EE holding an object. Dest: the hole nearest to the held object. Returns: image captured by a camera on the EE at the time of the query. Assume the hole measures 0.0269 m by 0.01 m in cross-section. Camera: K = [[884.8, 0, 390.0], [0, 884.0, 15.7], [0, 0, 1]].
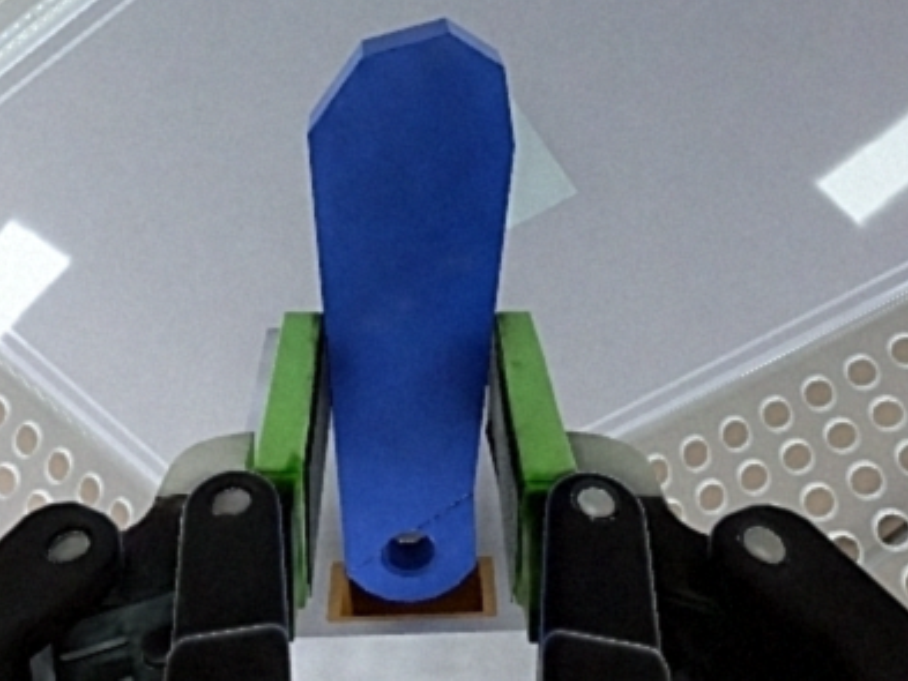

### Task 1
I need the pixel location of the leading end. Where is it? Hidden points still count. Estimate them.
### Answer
(409, 584)
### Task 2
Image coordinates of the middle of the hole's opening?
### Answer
(411, 588)
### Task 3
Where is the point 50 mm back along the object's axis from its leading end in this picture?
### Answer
(409, 370)
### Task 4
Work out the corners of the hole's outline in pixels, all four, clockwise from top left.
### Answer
(344, 566), (480, 561), (483, 612), (340, 617)
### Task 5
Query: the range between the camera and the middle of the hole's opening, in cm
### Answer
20.2 cm
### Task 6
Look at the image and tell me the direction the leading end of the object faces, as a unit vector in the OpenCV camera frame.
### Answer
[0.01, 0.95, 0.32]
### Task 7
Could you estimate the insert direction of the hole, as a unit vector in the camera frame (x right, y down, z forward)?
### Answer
[0.09, 0.92, 0.38]
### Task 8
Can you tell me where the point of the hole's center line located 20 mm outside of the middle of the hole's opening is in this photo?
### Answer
(402, 515)
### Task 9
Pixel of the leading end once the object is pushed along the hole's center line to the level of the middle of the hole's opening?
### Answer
(410, 590)
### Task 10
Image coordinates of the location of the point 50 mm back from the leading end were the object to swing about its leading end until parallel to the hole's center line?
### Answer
(385, 385)
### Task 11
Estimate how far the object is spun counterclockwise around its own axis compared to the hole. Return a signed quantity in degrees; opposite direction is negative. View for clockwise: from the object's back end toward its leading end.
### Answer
4
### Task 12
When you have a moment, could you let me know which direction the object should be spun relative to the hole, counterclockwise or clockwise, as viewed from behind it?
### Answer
Clockwise
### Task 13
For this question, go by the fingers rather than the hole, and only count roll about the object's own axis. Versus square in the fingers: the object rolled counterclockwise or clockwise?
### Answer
Counterclockwise
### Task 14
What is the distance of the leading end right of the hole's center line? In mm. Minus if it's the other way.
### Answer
-0.3
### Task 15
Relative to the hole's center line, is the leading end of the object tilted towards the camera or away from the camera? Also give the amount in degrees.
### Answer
Towards, 3°
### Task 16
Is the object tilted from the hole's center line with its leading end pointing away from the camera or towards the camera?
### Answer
Towards
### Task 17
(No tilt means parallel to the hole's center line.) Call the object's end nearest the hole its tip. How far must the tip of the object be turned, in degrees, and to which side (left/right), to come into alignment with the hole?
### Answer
5 degrees, right
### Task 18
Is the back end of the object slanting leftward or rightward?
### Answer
It slants rightward.
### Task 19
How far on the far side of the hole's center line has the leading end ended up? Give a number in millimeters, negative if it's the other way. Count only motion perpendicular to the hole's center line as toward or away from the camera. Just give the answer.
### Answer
-0.3
